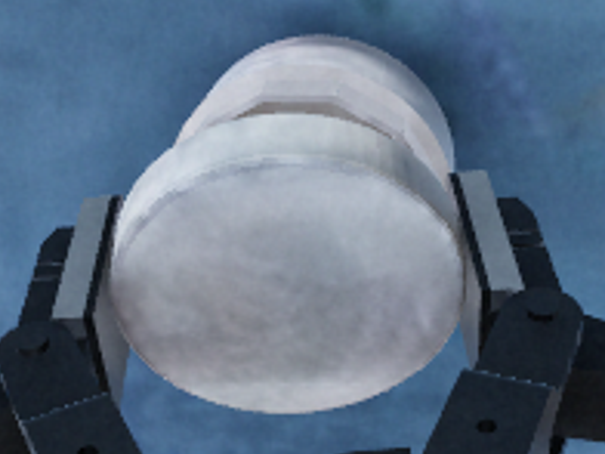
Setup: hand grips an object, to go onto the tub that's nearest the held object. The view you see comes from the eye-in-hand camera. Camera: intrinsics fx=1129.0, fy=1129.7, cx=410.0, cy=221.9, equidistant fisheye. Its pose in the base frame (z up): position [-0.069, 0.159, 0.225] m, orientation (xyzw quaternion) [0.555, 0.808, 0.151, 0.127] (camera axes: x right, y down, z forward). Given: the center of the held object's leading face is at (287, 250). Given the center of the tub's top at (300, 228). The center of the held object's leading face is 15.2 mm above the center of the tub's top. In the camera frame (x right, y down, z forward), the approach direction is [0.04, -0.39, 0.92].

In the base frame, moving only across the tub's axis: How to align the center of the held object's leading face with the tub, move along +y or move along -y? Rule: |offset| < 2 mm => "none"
none
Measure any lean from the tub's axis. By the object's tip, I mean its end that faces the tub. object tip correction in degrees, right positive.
13
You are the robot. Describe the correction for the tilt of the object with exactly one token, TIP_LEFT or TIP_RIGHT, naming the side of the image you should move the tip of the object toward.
TIP_RIGHT
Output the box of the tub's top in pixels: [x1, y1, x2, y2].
[164, 93, 440, 350]
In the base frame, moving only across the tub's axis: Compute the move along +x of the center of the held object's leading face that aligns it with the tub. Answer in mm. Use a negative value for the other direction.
2.1
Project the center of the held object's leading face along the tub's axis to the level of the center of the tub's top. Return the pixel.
(298, 215)
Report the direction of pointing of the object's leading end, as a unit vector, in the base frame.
[-0.25, -0.24, -0.94]
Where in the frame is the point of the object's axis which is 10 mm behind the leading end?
(288, 291)
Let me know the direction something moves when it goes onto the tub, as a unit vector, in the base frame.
[0.00, 0.00, -1.00]
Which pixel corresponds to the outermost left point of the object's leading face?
(117, 221)
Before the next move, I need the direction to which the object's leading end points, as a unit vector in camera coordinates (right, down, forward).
[-0.10, -0.66, 0.75]
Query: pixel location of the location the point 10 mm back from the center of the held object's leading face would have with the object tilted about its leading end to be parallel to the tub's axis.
(278, 275)
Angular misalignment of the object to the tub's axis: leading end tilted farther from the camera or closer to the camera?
closer
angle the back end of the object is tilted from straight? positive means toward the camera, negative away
-15°
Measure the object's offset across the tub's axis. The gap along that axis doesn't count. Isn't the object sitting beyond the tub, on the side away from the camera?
No
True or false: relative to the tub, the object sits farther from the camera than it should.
False
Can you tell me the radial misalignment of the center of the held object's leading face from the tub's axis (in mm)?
2.4
